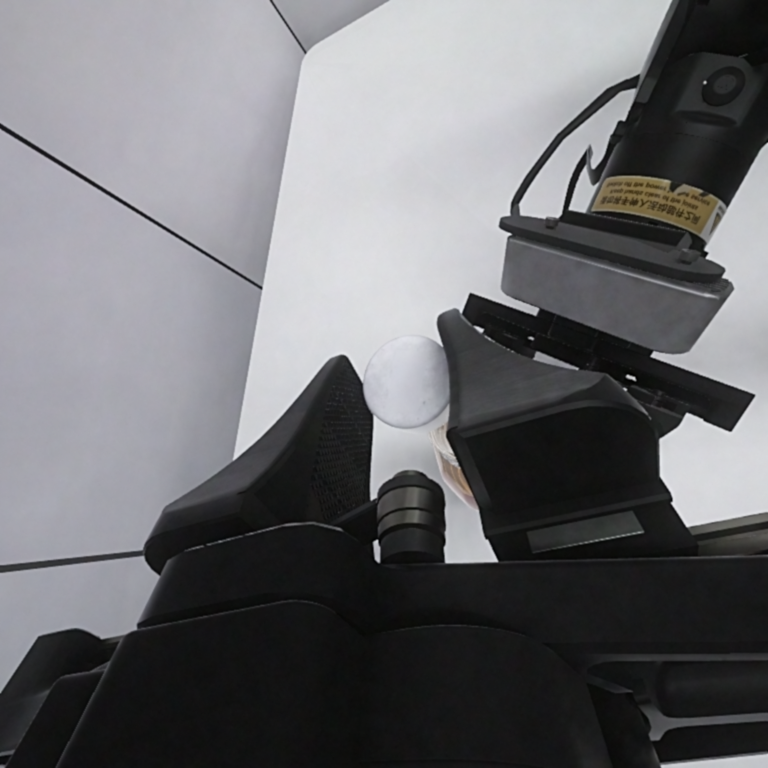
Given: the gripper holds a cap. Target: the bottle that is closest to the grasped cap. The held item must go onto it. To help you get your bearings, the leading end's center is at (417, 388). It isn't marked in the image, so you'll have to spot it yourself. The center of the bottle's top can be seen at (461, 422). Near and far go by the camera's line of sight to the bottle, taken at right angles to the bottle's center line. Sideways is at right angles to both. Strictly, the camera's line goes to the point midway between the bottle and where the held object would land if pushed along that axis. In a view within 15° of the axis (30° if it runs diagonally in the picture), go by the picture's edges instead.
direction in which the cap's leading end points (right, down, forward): [0.37, 0.24, 0.90]
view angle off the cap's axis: 22°
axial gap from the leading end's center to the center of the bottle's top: 7 mm
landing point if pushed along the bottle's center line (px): (425, 393)

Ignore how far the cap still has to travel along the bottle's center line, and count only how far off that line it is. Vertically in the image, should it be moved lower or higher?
Lower

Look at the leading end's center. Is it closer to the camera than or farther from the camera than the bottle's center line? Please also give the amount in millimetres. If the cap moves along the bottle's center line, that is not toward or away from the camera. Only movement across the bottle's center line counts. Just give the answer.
16 mm farther

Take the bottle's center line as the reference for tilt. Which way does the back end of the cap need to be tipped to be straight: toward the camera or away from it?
The back end needs to be tipped away from the camera.

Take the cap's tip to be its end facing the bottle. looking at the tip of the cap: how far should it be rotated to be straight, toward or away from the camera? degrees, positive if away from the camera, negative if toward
-7°
